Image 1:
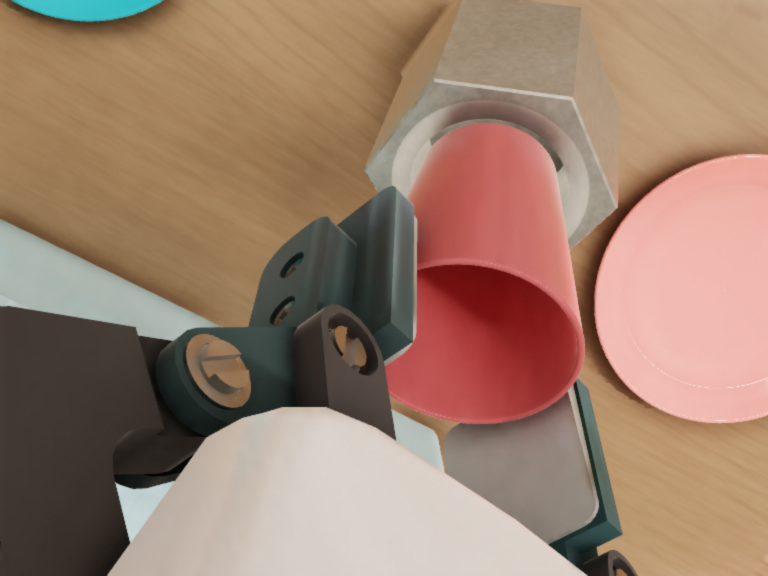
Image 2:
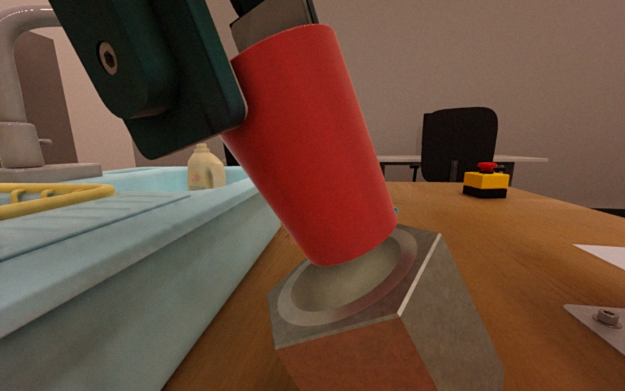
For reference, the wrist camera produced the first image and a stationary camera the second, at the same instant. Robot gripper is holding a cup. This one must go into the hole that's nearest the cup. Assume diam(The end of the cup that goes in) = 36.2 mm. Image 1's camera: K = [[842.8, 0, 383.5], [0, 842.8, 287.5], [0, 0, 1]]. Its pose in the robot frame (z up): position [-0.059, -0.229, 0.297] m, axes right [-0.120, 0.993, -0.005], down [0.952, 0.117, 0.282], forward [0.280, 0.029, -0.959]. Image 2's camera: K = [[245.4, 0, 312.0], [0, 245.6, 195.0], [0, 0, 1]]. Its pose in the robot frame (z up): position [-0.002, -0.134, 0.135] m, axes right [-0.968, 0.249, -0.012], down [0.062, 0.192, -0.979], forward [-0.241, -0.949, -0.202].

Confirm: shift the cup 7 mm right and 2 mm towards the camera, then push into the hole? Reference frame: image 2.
Not yet. That move goes the wrong way. Swing the cup's back end 2.8 degrees away from the camera, pivoting on its leading end. Shift the cup 7 mm left and 2 mm towards the camera. Then guide it straight in.
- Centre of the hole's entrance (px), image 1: (487, 189)
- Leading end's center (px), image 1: (487, 182)
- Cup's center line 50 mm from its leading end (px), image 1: (467, 336)
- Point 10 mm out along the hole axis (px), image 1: (482, 213)
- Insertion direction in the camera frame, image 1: [0.21, -0.64, 0.74]
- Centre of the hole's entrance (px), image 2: (342, 267)
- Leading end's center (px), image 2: (350, 235)
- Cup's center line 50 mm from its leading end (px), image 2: (273, 86)
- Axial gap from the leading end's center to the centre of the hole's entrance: 8 mm
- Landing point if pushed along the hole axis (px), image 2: (360, 255)
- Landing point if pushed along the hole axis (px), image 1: (491, 164)
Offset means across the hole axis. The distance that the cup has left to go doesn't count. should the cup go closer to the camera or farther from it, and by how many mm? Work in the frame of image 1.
farther from the camera, 7 mm
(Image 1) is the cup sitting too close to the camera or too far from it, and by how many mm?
too close to the camera, 7 mm
